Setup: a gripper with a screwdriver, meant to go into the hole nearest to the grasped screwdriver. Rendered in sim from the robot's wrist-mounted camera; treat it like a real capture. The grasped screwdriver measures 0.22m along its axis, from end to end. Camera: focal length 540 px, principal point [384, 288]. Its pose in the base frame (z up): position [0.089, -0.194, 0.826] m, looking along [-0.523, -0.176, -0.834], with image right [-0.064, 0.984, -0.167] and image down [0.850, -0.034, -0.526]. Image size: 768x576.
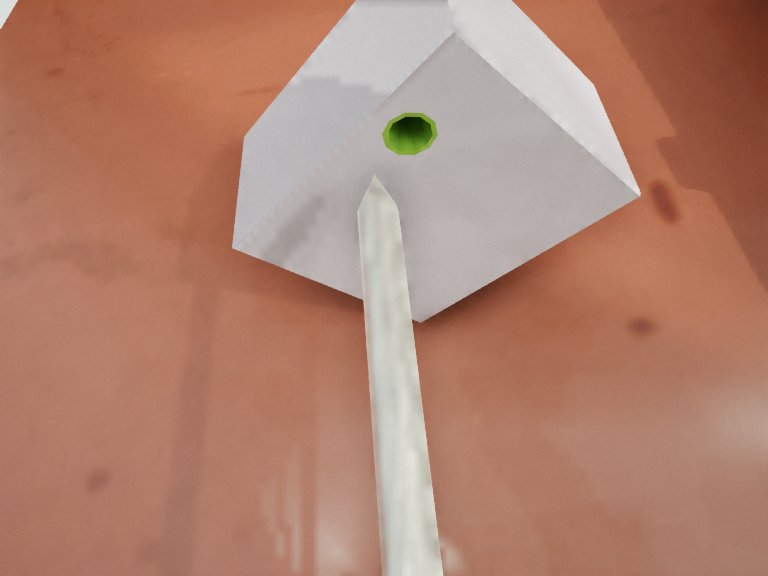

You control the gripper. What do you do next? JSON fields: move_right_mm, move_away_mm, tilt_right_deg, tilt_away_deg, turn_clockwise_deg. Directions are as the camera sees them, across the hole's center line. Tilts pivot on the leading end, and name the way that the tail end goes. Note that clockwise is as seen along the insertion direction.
{"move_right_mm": 5.0, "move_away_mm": 2.1, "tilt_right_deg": -1, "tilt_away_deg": 0, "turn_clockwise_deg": 0}

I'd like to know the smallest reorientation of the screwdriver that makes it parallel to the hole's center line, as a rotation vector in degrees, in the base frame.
[0, -1, -1]

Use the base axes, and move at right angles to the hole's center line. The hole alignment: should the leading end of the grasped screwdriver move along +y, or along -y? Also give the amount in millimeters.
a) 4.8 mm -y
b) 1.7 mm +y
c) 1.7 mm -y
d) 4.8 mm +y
d

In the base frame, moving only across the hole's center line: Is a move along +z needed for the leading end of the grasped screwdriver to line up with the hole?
No

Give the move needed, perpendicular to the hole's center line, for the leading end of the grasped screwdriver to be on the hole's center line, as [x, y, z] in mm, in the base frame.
[-0.6, 4.8, -2.5]

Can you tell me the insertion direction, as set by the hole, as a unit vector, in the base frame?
[-0.99, -0.13, 0.00]
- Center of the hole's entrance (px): [409, 134]
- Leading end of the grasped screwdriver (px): [374, 174]

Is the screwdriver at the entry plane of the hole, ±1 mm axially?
No
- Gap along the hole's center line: 8.5 mm
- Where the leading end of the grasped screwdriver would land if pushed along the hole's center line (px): [370, 126]
